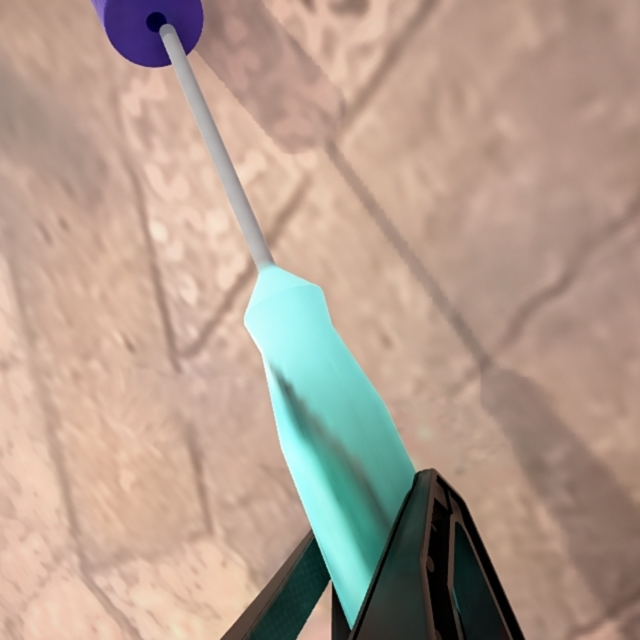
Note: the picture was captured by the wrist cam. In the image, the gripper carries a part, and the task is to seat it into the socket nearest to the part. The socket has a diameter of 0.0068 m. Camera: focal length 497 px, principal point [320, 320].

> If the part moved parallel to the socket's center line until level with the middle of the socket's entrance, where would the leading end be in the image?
[164, 25]
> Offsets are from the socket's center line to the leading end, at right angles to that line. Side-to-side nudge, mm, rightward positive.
-1.7 mm
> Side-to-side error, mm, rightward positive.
1.7 mm
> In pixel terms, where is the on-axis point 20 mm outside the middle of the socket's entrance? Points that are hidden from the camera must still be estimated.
[177, 60]
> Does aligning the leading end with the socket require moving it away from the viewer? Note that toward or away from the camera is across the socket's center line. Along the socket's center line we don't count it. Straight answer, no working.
No
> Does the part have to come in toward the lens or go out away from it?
in
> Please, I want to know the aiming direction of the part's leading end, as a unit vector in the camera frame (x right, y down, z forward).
[-0.39, -0.87, 0.30]
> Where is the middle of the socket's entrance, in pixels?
[156, 22]
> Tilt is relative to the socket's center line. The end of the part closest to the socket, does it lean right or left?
It leans right.
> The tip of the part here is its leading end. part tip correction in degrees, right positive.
-4
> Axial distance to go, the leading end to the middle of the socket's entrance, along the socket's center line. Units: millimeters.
3.2 mm
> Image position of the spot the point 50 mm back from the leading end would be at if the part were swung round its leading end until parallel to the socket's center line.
[223, 133]
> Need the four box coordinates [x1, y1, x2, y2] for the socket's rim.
[146, 11, 166, 32]
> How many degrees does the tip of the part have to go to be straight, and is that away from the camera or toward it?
4°, away from the camera
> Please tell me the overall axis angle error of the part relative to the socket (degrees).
6°
